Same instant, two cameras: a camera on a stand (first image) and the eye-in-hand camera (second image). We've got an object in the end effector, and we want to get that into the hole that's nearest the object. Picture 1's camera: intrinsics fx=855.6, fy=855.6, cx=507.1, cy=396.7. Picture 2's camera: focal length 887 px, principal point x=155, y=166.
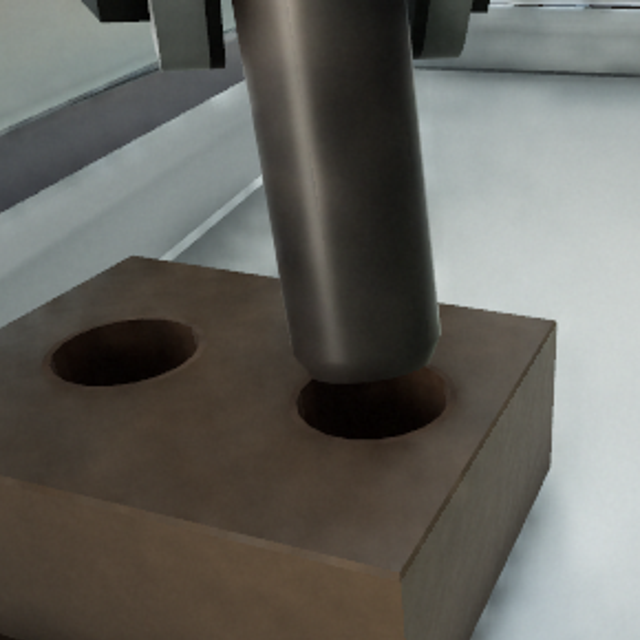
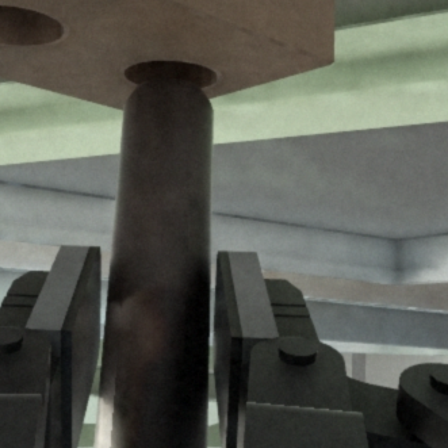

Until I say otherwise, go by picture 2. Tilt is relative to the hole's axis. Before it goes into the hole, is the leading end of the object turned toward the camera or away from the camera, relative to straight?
away

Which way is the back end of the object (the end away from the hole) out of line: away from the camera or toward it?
Toward it
